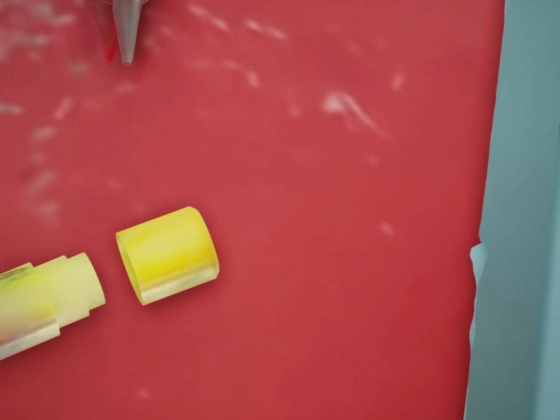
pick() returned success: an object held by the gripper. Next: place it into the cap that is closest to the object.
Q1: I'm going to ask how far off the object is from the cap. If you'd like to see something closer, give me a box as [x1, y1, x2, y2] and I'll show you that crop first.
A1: [0, 190, 210, 400]
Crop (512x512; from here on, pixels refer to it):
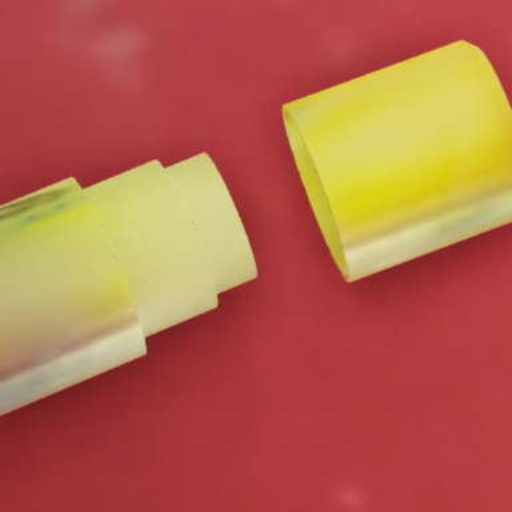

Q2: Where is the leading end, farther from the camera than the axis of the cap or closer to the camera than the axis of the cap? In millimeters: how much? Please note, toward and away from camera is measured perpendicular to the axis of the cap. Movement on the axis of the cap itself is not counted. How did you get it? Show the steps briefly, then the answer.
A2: Leading end at (229, 215), cap at (316, 193)
Gap along the axis ≈ 11.3 mm
Pushed straight in, it lands at (313, 184)
Its miss has a component of 1.4 px closer to the camera
Scale that way ≈ 0.77 px/mm
Offset = 1.4 / 0.77 = 1.8 mm
Answer: Closer, 1.8 mm

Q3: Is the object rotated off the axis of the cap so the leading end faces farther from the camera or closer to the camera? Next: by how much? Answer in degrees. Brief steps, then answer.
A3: If it were straight, the object would be seen about 86° from end-on
It's seen about 83° from end-on
Its back end leans 86 - 83 = 3° closer to the camera, so its leading end points farther from the camera
Answer: Farther, 3°

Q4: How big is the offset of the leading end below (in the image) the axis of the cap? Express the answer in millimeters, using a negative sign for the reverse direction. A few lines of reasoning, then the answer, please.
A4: Leading end at (229, 215), cap at (316, 193)
Gap along the axis ≈ 11.3 mm
Pushed straight in, it lands at (313, 184)
Its miss has a component of 9.8 px up in the image
Scale that way ≈ 7.86 px/mm
Offset = 9.8 / 7.86 = 1.2 mm
Answer: -1.2
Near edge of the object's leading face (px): (237, 212)
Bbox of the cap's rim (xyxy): [286, 115, 345, 271]
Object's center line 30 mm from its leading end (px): (7, 307)
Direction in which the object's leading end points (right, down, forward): [0.90, -0.37, 0.23]
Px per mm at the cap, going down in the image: 7.8
